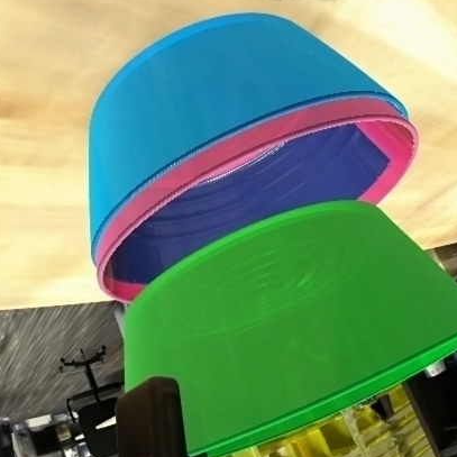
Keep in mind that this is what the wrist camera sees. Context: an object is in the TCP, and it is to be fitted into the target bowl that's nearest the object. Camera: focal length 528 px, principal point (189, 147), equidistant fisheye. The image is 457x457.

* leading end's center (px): (259, 278)
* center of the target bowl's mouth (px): (267, 228)
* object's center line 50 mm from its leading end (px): (318, 416)
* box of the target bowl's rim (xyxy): [103, 121, 415, 302]
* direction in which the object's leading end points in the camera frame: [-0.32, -0.76, 0.57]
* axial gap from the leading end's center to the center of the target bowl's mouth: 14.5 mm
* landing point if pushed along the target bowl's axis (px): (242, 241)
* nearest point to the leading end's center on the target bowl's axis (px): (285, 265)

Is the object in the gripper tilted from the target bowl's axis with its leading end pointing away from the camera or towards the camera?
away

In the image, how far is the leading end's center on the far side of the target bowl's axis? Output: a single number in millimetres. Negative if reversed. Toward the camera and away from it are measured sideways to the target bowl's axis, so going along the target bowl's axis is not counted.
0.4

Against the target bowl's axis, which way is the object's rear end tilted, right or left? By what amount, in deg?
left, 1.1°

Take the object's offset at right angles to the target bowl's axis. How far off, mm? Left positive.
9.6 mm

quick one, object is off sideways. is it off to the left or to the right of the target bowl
to the left
